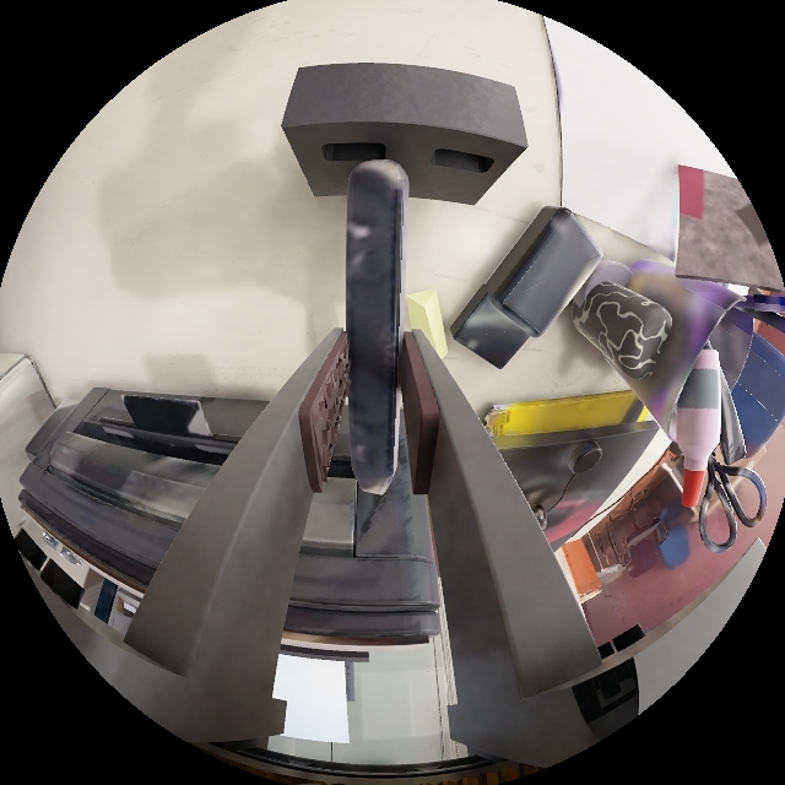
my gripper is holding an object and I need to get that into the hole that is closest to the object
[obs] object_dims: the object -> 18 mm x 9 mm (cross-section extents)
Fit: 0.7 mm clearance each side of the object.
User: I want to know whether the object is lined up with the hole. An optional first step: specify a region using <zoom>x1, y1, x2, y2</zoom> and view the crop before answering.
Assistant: <zoom>260, 110, 510, 360</zoom>
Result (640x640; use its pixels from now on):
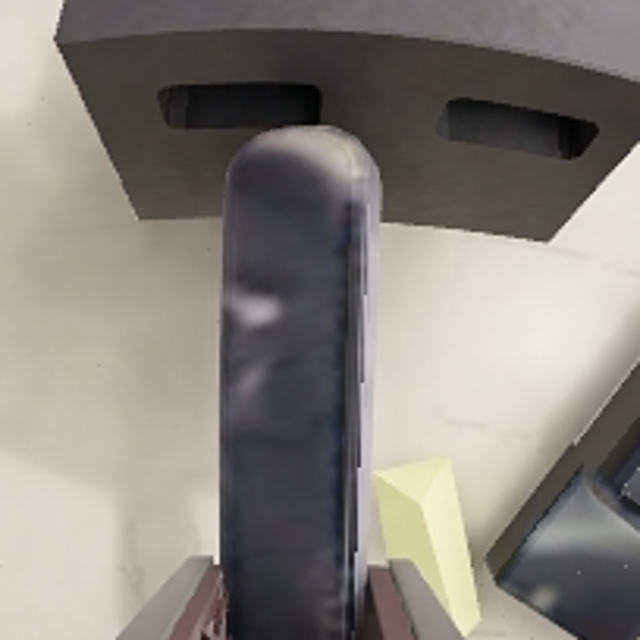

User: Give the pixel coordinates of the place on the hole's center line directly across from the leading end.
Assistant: [238, 124]

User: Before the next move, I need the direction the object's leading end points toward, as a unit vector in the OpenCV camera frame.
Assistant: [0.03, -0.91, -0.42]

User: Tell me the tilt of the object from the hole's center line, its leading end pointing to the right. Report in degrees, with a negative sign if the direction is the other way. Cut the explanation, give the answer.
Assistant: -1

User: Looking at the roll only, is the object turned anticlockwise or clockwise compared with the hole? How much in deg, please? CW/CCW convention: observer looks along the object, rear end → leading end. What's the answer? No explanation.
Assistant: Anticlockwise, 17°

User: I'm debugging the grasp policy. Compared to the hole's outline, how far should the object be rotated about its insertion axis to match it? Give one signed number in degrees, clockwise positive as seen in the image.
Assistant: 17°

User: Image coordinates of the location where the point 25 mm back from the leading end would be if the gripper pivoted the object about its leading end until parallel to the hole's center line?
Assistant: [296, 310]

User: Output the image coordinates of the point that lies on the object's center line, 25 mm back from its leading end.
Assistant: [299, 319]

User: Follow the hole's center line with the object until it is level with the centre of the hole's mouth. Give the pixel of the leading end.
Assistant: [306, 116]

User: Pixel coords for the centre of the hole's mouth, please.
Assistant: [240, 106]

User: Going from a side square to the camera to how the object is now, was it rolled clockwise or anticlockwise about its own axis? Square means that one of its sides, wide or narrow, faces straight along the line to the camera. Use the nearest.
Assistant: Anticlockwise

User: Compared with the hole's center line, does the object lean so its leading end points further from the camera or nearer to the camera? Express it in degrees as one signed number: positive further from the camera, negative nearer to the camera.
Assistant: -12

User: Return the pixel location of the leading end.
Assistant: [305, 134]

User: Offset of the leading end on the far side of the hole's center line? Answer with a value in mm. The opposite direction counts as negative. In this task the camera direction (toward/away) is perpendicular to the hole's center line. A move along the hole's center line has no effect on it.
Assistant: 1.7
